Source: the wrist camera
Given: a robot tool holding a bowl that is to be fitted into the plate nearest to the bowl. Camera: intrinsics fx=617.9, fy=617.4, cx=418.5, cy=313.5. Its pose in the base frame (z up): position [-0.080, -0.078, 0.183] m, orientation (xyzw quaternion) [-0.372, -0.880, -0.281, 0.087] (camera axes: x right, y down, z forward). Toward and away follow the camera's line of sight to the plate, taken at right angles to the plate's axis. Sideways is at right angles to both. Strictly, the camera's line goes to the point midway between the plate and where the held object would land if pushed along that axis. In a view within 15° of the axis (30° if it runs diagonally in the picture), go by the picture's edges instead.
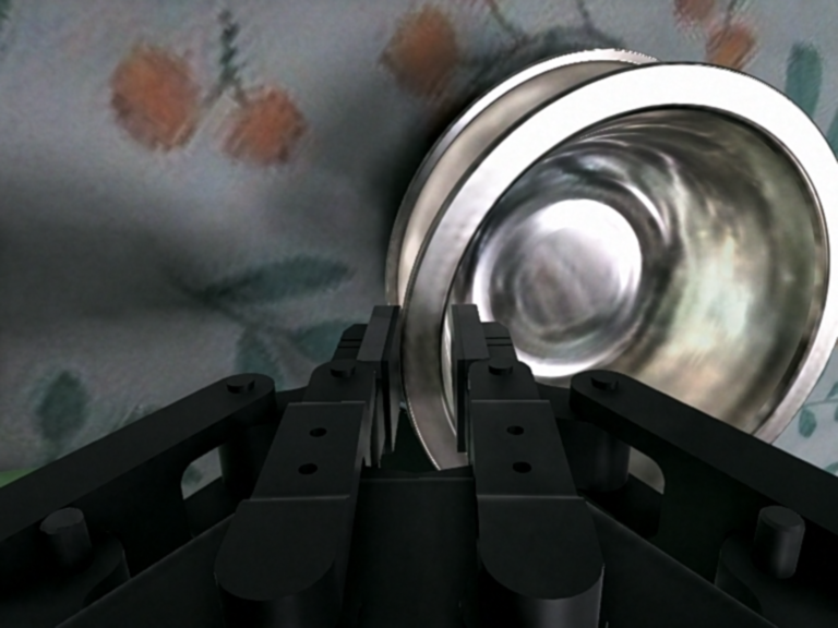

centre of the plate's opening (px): [573, 261]
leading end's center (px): [566, 281]
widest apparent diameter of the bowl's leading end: 215 px
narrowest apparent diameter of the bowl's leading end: 180 px
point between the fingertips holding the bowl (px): [426, 350]
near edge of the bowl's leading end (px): [485, 229]
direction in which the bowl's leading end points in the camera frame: [-0.25, -0.34, 0.91]
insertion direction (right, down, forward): [-0.36, -0.43, 0.83]
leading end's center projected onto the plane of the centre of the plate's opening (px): [548, 268]
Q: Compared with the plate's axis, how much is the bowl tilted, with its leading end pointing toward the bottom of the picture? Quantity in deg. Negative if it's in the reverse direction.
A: +1
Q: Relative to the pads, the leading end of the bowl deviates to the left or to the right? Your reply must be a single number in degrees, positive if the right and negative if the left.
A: -16
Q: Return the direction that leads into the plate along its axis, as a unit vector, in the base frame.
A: [0.00, 0.00, -1.00]
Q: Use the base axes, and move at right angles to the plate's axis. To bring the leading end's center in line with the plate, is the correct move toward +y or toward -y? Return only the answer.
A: +y
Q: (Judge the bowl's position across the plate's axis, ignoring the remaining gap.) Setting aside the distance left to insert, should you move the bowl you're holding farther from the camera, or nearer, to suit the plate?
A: Farther
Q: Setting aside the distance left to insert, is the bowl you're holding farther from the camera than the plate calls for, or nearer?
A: Nearer
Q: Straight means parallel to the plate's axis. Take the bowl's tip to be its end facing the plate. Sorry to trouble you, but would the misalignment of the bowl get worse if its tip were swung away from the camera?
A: Yes
